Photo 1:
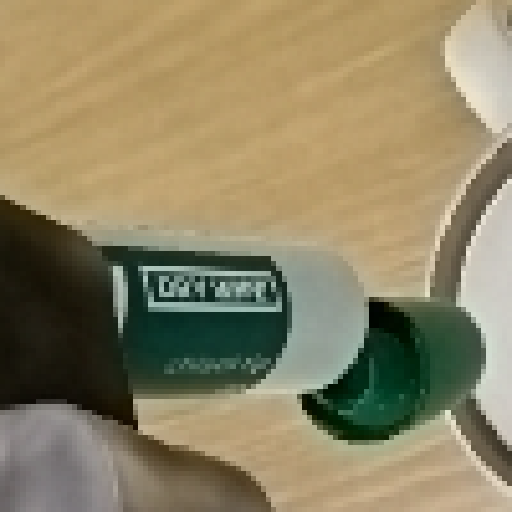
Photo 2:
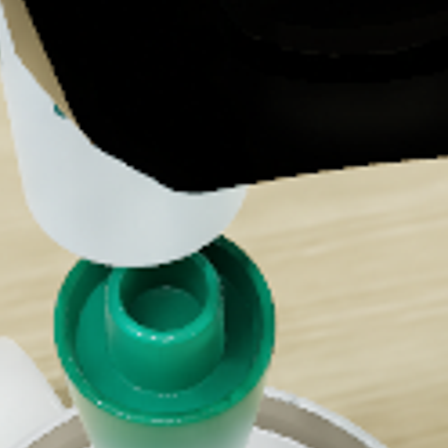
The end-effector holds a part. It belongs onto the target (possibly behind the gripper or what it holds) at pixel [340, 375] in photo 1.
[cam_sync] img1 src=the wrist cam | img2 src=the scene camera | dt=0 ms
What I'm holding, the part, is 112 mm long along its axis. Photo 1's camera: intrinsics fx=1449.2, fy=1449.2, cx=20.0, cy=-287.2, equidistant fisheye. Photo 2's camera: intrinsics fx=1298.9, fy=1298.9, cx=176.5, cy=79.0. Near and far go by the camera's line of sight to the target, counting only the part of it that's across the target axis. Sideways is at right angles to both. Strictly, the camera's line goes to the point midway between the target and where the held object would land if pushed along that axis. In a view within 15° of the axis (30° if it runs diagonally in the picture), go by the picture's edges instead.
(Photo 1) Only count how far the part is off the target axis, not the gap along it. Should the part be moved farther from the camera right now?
No

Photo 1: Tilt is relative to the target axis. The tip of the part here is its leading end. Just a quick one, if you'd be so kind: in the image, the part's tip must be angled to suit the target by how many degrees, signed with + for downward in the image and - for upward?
-4°

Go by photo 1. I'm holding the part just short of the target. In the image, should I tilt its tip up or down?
Up

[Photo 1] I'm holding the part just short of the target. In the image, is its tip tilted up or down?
Down

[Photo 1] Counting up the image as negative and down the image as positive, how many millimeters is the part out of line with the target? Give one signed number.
-7.9 mm

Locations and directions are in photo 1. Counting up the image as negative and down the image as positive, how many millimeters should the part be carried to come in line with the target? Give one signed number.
+7.9 mm

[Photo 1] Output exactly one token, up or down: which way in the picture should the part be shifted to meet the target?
down
